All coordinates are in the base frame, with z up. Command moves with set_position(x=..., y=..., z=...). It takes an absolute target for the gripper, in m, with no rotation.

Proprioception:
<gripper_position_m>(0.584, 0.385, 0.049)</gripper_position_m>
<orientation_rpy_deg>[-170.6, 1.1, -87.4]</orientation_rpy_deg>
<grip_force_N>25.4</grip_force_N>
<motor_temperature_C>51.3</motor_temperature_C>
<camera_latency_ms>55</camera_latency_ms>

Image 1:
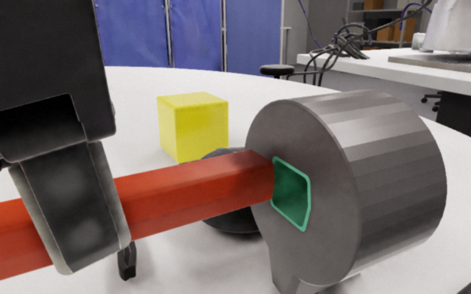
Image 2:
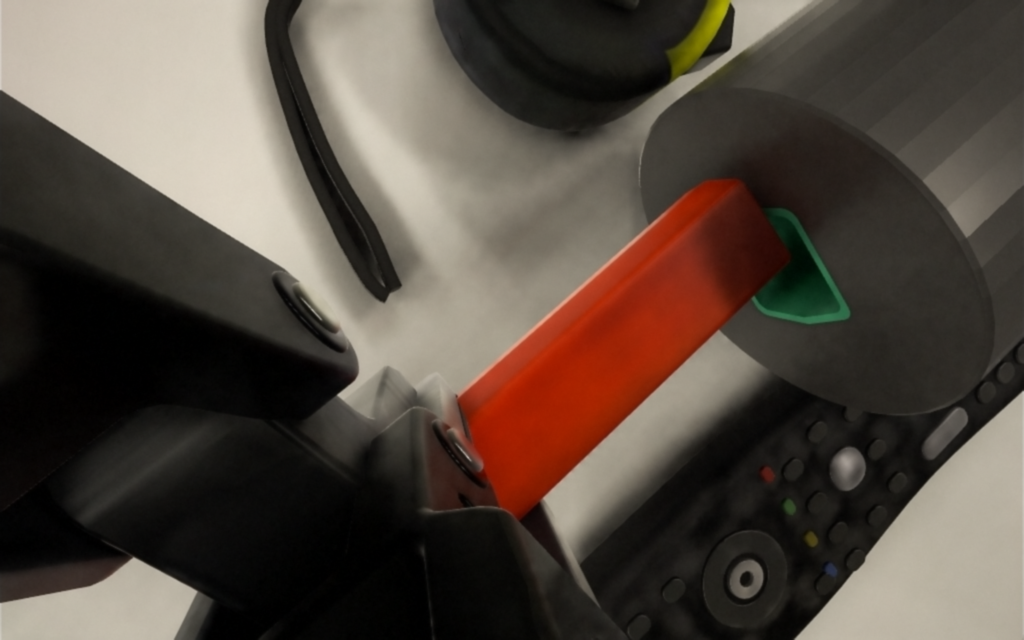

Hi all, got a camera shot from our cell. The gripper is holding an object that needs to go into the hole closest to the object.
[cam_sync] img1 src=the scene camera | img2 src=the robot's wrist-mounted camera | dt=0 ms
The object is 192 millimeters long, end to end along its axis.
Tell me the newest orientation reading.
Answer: [-170.6, 1.1, -87.4]
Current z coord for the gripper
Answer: 0.049
